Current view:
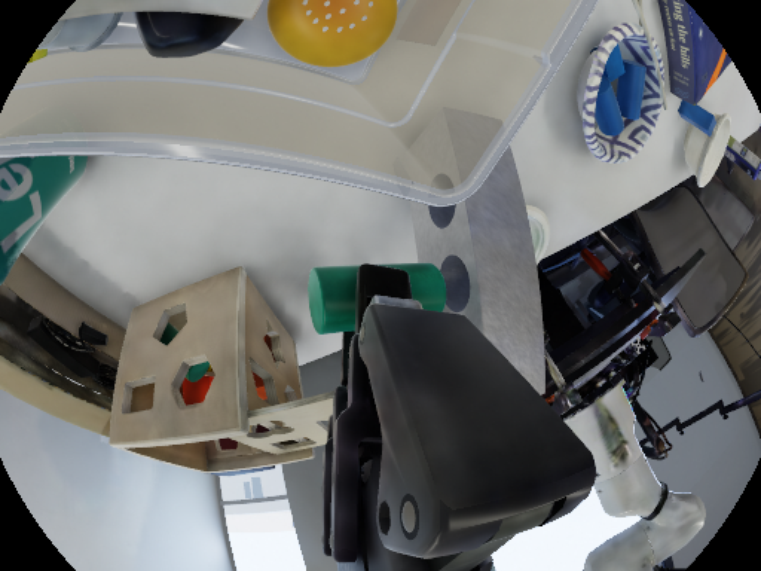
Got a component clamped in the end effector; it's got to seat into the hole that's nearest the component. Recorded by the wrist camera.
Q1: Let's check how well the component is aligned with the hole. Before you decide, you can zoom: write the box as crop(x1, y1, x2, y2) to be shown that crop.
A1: crop(280, 140, 570, 430)
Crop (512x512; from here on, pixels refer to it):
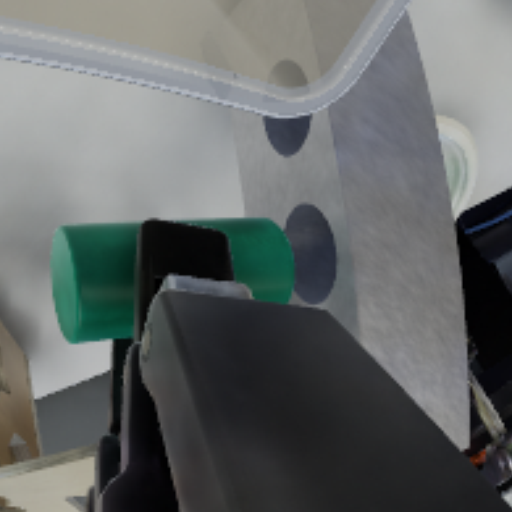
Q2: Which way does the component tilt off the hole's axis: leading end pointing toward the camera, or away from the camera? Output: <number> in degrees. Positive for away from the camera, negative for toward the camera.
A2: 8.1
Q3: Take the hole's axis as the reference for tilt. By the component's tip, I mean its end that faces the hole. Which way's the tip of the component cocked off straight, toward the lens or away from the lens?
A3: Away
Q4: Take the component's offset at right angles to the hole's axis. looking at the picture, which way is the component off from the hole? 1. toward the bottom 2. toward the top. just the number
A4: 1
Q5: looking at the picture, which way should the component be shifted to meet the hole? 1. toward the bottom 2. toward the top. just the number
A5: 2
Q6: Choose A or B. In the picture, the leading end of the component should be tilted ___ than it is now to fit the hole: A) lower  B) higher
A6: B
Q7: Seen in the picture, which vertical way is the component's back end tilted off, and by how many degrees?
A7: Up, 1.5°
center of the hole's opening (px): (307, 254)
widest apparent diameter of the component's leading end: 100 px
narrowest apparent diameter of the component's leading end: 57 px
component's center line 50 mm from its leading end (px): (101, 283)
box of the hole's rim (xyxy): [282, 203, 337, 304]
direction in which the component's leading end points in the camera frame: [0.90, -0.07, 0.43]
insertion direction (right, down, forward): [0.95, -0.11, 0.30]
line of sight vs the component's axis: 54.9 degrees
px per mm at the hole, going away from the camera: 1.7
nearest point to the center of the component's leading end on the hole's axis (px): (261, 260)
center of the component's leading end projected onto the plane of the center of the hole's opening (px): (312, 261)
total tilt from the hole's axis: 8.2 degrees
